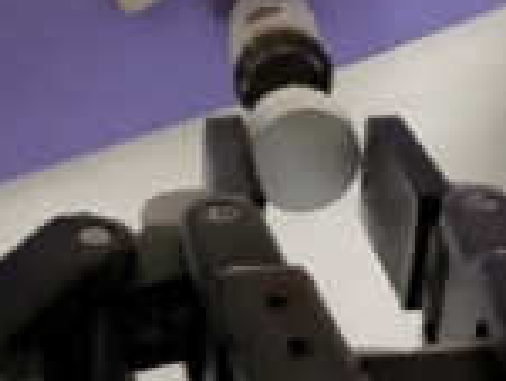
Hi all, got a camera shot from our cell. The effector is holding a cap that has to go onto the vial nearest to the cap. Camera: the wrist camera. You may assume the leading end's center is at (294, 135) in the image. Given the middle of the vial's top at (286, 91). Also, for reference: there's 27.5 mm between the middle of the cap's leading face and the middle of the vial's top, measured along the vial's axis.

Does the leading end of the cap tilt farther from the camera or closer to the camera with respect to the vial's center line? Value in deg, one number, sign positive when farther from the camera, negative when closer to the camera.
-2
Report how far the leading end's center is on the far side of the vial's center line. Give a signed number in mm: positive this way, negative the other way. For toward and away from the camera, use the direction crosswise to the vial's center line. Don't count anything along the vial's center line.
-0.2
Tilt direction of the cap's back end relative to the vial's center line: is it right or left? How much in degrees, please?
4° right
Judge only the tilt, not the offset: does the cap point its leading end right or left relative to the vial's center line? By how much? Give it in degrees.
4° left
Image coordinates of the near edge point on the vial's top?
(277, 53)
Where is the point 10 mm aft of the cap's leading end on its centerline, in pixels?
(302, 155)
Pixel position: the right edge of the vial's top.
(325, 82)
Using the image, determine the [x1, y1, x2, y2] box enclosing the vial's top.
[246, 53, 325, 129]
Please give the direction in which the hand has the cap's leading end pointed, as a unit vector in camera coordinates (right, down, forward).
[0.02, -0.27, 0.96]
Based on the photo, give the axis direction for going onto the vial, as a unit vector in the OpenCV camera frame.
[0.10, -0.26, 0.96]
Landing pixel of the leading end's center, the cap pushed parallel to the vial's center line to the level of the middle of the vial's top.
(284, 91)
